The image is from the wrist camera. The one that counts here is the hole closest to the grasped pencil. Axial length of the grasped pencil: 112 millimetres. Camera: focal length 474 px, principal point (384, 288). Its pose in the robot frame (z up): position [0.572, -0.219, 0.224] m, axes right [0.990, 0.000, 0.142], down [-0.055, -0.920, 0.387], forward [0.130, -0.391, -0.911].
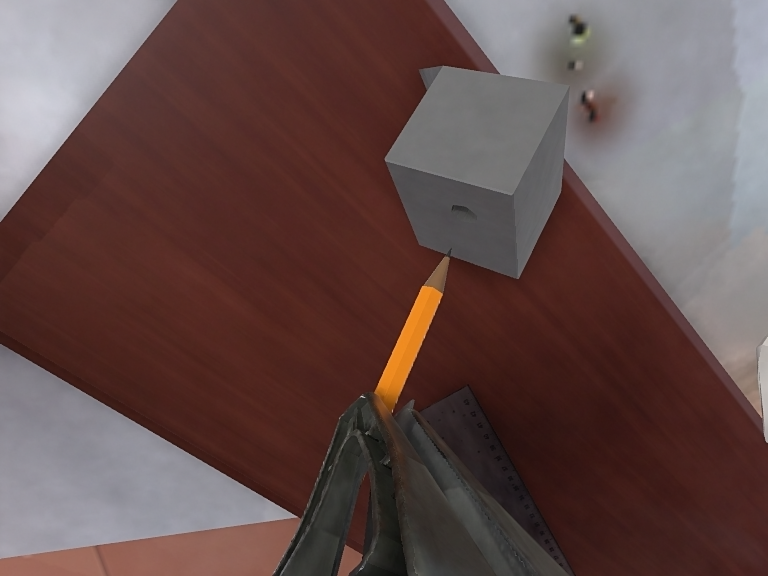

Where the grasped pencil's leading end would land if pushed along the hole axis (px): (467, 219)
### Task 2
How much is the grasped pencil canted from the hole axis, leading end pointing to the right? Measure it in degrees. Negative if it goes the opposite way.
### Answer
-4.3
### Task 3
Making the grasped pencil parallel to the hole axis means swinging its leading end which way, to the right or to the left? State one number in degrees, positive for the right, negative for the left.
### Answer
4.3
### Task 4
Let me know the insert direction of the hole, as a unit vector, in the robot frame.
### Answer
[0.56, 0.66, -0.50]
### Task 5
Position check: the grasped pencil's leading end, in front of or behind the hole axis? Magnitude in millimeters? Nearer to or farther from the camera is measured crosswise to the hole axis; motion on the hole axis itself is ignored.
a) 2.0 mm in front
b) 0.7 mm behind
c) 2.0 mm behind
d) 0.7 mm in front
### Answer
c
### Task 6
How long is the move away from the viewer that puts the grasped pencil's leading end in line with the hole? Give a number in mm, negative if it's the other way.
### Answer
-2.0
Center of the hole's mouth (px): (464, 214)
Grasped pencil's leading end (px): (451, 247)
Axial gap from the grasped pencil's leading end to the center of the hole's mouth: 11.9 mm
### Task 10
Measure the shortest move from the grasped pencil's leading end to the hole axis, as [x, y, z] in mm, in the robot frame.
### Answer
[-1.5, 2.0, 0.9]
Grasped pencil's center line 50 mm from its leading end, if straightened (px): (377, 383)
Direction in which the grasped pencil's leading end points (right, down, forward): [0.41, -0.85, 0.34]
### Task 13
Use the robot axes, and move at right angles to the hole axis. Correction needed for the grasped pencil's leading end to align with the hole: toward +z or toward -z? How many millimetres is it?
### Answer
+z, 0.9 mm
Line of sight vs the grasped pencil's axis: 62.7°
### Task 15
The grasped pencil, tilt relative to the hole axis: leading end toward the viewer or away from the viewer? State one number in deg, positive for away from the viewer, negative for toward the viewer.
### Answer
3.9
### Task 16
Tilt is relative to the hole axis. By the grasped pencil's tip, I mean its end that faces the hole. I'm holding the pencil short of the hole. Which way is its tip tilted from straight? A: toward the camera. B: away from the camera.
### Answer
B
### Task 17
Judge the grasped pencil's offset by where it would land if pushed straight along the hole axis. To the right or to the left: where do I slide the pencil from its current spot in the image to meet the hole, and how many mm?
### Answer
To the left, 1.7 mm
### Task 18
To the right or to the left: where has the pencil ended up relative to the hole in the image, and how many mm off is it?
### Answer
To the right, 1.7 mm
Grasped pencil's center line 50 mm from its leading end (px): (389, 388)
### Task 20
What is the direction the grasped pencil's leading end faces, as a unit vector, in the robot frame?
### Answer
[0.50, 0.65, -0.58]
